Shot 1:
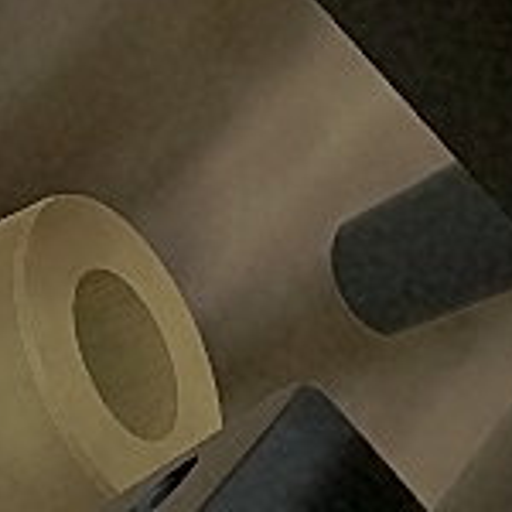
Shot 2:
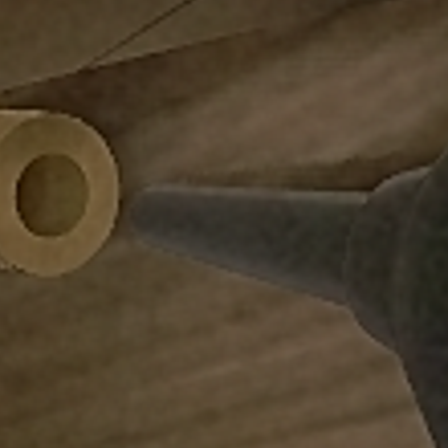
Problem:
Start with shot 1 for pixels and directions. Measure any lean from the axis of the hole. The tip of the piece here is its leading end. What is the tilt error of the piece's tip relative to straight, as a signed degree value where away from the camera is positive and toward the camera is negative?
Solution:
+3°
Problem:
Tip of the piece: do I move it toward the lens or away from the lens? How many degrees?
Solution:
Toward the lens, 3°
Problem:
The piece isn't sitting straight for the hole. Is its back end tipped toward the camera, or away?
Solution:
Toward
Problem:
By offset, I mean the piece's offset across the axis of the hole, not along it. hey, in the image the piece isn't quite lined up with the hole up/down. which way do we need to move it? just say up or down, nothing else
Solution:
up
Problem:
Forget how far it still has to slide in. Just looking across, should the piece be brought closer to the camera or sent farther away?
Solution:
closer
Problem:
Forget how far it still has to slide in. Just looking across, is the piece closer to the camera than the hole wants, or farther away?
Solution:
farther away
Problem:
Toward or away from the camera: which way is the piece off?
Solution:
Away from the camera
